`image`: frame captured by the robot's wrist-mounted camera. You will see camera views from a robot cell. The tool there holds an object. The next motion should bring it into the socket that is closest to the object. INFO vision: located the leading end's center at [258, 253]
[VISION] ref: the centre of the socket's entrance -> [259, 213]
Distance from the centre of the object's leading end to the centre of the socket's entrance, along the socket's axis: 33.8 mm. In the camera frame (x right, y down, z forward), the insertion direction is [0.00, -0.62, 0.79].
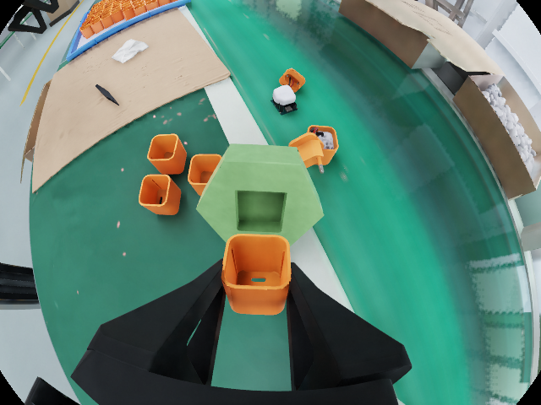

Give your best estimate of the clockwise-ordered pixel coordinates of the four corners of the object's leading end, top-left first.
[233, 232], [283, 234], [279, 270], [238, 268]
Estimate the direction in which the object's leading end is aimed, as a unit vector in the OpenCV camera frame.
[0.01, -0.64, 0.77]
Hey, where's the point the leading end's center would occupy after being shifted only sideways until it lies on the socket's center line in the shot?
[258, 251]
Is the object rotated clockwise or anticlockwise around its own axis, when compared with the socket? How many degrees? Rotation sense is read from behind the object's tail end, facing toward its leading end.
Anticlockwise, 2°
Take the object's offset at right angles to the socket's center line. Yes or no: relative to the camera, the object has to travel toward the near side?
Yes
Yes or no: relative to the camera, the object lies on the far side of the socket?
Yes
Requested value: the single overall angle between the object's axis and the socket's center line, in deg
2°
